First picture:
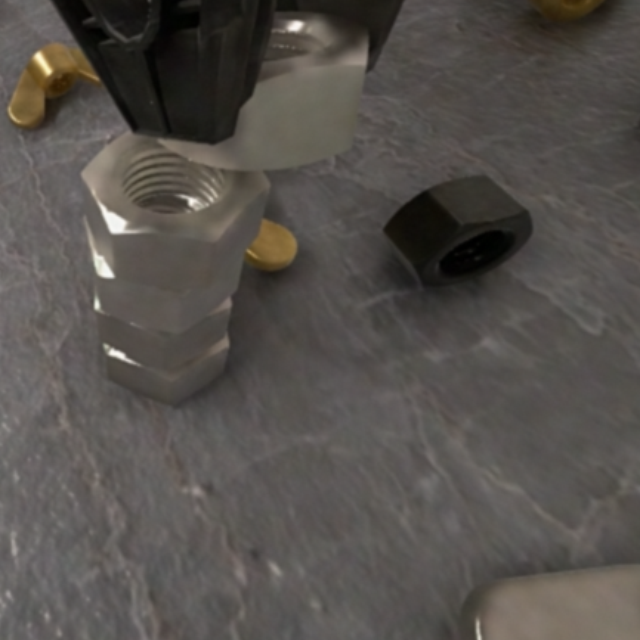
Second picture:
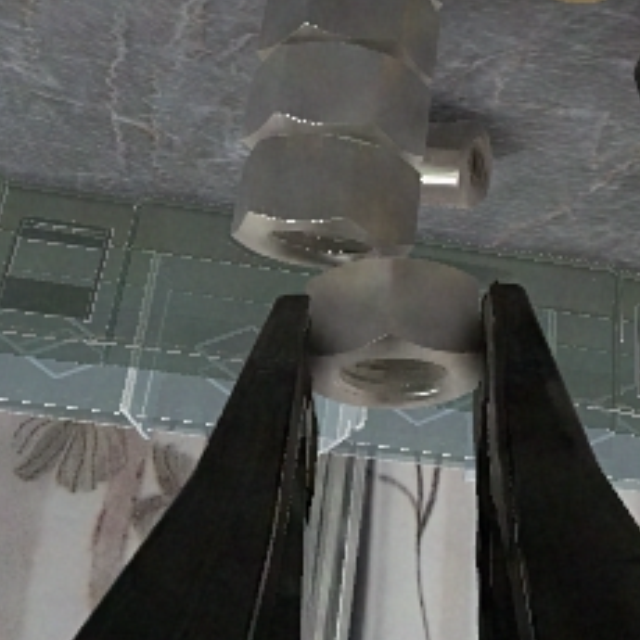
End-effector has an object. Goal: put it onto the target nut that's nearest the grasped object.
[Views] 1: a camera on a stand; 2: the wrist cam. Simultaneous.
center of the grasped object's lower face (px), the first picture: [253, 131]
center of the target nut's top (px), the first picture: [171, 170]
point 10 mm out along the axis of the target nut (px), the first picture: [174, 114]
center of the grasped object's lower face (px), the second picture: [393, 291]
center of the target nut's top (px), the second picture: [320, 250]
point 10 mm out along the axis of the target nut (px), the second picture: [309, 322]
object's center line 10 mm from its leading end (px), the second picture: [393, 360]
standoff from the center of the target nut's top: 3.6 mm
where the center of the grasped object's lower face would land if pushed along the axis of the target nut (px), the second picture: [396, 266]
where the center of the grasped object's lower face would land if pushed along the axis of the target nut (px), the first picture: [249, 151]

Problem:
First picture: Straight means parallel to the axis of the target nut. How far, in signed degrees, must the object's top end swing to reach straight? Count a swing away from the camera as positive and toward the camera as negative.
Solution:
-12°

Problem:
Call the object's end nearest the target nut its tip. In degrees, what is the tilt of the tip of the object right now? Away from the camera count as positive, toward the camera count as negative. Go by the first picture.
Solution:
-12°

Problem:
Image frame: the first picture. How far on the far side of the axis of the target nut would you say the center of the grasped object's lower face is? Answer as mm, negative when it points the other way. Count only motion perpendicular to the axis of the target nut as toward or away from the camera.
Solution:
+5.3

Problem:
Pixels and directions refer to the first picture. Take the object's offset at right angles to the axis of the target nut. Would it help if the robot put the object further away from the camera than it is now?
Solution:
No

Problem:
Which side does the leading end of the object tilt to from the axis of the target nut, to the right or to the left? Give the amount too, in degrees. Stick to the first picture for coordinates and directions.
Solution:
5 deg right

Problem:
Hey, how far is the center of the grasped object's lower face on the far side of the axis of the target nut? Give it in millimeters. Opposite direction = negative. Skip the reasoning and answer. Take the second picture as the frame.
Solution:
+3.9

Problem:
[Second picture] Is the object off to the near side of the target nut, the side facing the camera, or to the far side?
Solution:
far
